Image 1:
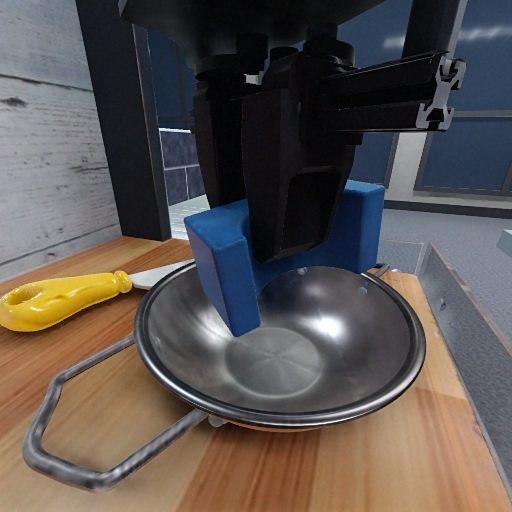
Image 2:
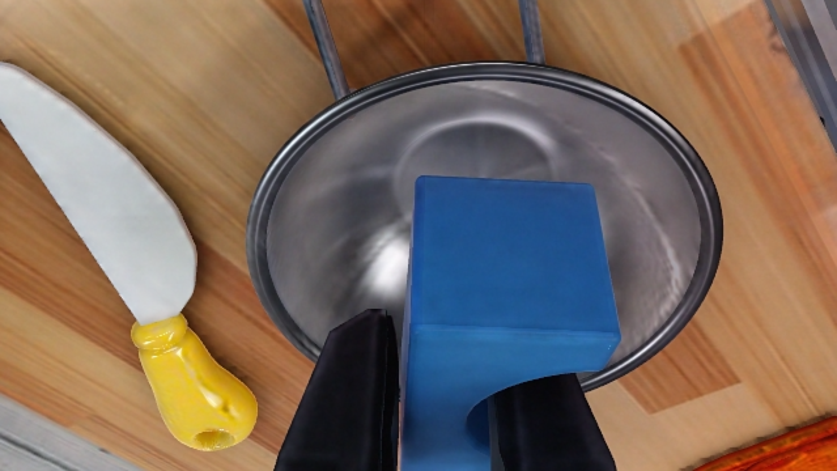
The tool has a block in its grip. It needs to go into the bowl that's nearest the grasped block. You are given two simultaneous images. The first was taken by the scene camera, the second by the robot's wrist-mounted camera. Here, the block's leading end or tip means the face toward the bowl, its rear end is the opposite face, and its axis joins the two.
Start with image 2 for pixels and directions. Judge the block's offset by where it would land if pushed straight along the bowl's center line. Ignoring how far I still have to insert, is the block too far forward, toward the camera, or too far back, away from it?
It's too far forward.
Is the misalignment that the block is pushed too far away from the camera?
No
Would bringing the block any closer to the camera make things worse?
Yes
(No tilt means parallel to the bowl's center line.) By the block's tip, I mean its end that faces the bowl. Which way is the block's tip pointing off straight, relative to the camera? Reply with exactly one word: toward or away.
toward
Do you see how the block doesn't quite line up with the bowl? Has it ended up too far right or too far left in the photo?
It's ended up too far right.
